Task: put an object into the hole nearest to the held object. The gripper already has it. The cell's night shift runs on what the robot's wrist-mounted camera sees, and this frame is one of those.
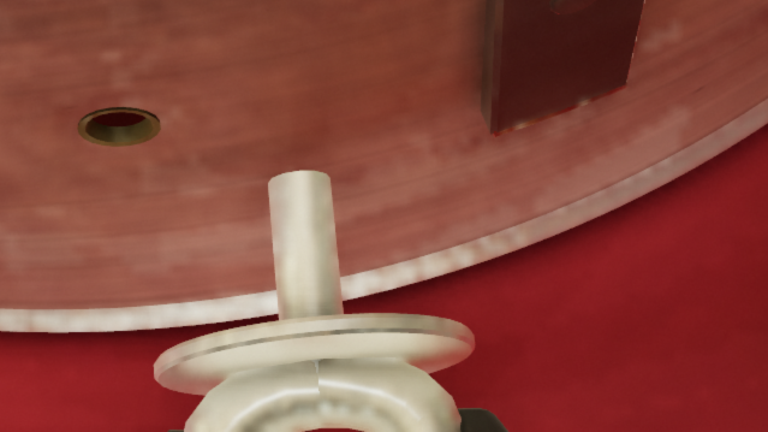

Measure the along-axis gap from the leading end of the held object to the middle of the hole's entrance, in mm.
10 mm

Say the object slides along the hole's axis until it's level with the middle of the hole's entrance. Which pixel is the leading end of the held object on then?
[290, 84]

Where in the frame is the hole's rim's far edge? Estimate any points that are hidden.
[122, 143]

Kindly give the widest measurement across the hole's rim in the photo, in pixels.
66 px

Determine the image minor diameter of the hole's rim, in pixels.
29 px

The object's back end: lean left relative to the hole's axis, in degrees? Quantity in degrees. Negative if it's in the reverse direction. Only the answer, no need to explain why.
0

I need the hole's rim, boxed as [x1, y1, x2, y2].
[86, 114, 152, 143]

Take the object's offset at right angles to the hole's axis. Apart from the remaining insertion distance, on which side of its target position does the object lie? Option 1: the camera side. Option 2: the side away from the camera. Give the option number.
1

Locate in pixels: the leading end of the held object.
[299, 180]

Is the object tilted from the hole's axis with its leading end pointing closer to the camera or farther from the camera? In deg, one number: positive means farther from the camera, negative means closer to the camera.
-5

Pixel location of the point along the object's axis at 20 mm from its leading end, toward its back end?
[319, 407]

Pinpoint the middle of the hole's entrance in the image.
[119, 129]

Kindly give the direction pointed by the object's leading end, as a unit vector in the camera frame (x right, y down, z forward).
[-0.10, -0.92, 0.38]
